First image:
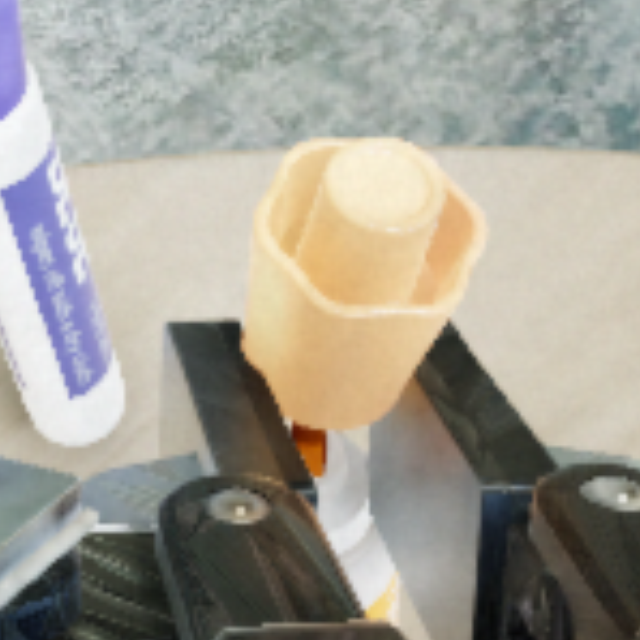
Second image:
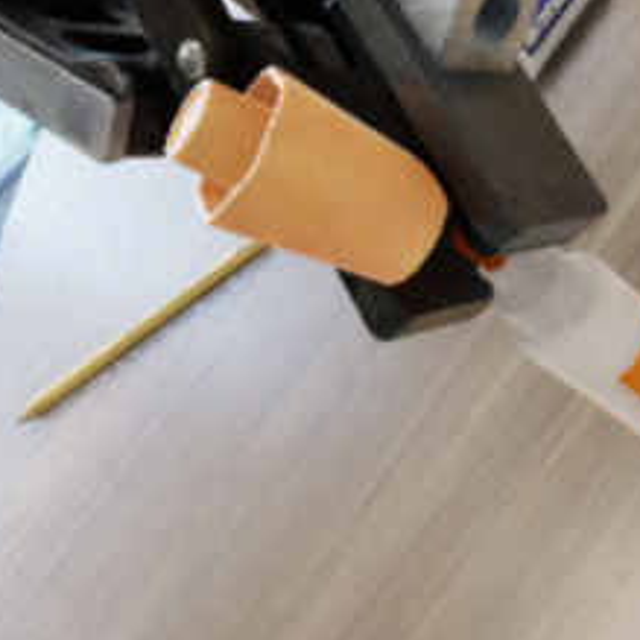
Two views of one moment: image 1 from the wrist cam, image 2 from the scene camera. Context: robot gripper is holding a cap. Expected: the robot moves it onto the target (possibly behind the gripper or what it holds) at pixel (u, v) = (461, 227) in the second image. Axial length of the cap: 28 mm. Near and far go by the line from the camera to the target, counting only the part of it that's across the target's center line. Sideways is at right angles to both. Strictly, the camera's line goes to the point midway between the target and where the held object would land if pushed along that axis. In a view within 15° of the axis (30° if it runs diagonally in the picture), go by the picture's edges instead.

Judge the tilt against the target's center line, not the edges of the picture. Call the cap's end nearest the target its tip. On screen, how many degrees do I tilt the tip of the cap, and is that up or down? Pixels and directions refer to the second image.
10°, down
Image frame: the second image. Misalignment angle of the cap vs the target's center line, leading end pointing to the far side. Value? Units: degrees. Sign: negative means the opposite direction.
-6
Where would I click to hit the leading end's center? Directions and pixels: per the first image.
x=323, y=358
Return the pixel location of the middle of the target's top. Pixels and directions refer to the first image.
x=307, y=424
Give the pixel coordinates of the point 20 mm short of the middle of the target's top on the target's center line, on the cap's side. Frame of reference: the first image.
x=298, y=322
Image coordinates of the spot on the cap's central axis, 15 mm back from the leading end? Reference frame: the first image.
x=353, y=272
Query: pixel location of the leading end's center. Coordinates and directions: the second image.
x=412, y=227
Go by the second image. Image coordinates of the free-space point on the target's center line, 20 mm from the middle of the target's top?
x=345, y=135
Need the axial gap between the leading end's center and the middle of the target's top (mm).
6.4
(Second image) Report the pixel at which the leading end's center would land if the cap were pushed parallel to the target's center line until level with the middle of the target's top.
x=448, y=254
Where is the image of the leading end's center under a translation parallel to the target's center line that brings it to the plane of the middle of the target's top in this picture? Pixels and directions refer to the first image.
x=325, y=389
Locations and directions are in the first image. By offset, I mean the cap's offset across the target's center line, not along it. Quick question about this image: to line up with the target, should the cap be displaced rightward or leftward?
It should be displaced leftward.
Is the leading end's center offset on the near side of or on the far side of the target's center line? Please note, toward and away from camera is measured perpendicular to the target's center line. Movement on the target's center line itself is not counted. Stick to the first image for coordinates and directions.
Far side
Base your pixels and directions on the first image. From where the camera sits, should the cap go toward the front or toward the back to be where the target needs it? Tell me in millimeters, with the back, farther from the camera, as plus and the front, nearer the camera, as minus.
-3.6 mm
